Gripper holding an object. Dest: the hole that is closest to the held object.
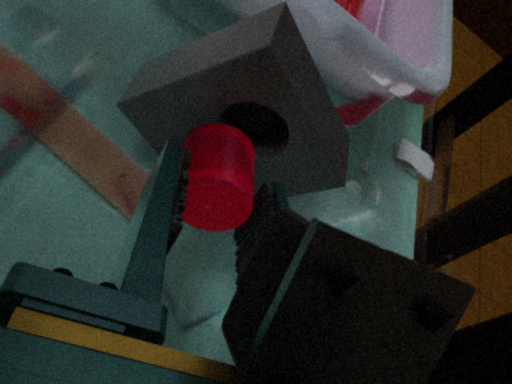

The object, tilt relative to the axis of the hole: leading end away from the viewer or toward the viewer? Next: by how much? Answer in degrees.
5° away

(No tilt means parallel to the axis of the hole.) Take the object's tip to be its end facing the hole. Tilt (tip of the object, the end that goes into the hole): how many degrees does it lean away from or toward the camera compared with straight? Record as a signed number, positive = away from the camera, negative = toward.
5°

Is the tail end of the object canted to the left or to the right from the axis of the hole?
right

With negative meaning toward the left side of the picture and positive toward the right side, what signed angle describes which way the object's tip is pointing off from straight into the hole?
-8°

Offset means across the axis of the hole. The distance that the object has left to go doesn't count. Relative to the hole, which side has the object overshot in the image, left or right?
Left

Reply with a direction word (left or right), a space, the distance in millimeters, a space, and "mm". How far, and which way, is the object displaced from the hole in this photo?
left 10.2 mm
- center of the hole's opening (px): [252, 132]
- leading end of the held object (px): [218, 151]
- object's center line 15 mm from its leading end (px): [213, 178]
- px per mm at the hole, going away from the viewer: 1.8
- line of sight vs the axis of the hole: 43°
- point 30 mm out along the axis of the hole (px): [234, 185]
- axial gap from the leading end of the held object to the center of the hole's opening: 0.0157 m
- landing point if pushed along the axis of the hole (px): [228, 125]
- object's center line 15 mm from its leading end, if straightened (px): [207, 179]
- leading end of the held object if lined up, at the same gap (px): [243, 158]
